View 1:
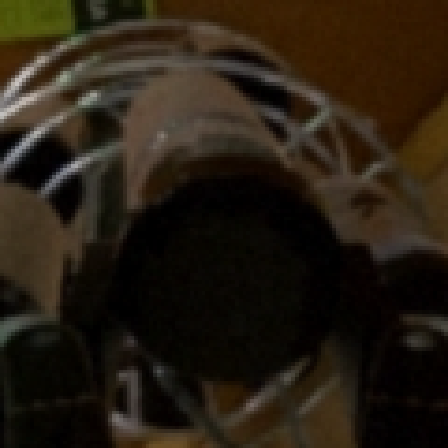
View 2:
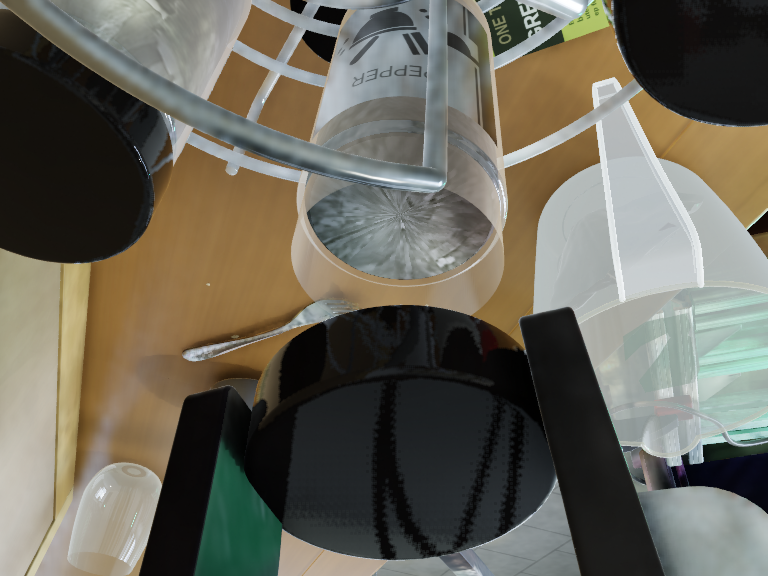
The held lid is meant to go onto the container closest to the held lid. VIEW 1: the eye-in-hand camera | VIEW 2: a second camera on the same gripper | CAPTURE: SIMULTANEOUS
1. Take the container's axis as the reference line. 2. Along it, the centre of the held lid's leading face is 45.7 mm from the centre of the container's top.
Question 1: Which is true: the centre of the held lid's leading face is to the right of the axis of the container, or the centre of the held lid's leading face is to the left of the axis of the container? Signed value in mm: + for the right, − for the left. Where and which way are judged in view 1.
-0.8
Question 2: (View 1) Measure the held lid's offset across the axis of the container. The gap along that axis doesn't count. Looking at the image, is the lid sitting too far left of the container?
Yes
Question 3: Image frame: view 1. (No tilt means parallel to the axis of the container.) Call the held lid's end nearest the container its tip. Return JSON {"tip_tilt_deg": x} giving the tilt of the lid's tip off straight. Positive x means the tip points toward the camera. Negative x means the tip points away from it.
{"tip_tilt_deg": 3}
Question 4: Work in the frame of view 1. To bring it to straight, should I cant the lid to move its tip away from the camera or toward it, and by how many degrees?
Tip away from the camera, 3°
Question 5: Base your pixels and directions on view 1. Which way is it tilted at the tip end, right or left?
right
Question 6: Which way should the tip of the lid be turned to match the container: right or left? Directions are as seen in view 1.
Left
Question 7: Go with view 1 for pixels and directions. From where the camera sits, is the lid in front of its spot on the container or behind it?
in front
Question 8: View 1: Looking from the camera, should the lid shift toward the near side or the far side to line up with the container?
Far side
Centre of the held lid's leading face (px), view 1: [230, 256]
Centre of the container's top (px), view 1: [213, 197]
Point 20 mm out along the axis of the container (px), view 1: [222, 223]
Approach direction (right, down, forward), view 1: [-0.16, -0.29, 0.94]
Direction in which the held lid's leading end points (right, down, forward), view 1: [-0.04, -0.38, 0.92]
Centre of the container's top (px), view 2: [400, 216]
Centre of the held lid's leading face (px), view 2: [399, 412]
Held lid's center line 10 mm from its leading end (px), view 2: [402, 467]
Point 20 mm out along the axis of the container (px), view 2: [395, 287]
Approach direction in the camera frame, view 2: [0.07, -0.72, 0.69]
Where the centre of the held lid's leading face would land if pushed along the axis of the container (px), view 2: [410, 222]
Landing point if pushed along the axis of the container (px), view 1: [207, 189]
